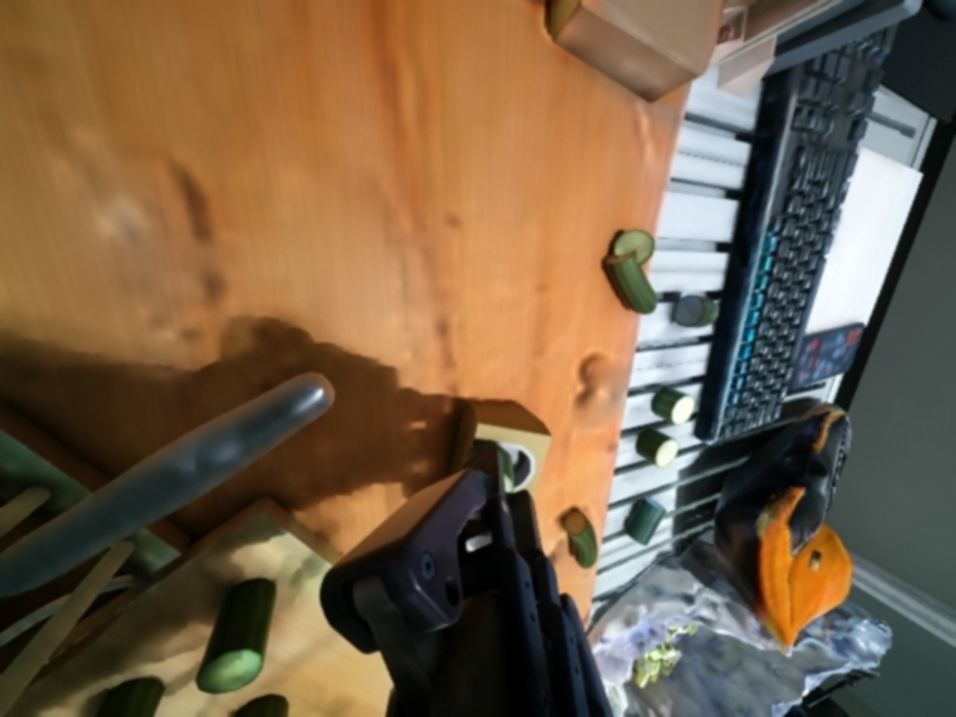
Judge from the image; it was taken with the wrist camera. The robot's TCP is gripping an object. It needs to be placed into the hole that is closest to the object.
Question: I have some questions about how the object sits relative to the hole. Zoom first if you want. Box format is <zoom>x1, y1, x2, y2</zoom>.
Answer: <zoom>410, 370, 560, 520</zoom>
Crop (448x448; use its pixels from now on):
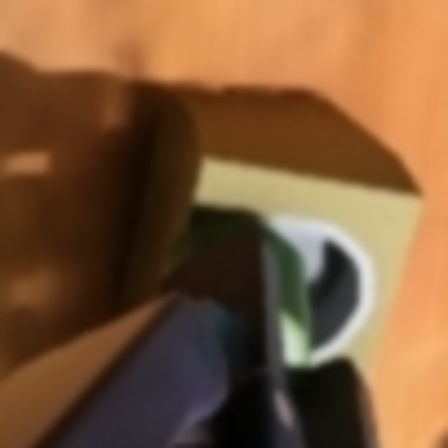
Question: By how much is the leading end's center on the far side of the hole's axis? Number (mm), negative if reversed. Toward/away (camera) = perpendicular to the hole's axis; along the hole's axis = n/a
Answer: -10
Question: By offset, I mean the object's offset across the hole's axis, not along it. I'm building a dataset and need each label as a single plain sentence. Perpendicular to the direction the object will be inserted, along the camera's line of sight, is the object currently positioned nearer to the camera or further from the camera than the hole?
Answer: It is positioned nearer to the camera.
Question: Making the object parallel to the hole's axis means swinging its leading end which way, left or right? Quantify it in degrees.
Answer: left, 9°
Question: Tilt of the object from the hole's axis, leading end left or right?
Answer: right
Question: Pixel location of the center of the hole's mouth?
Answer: (287, 295)
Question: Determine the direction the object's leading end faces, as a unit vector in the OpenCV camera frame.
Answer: [0.06, -0.32, 0.94]
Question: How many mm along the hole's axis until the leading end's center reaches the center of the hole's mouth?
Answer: 4 mm
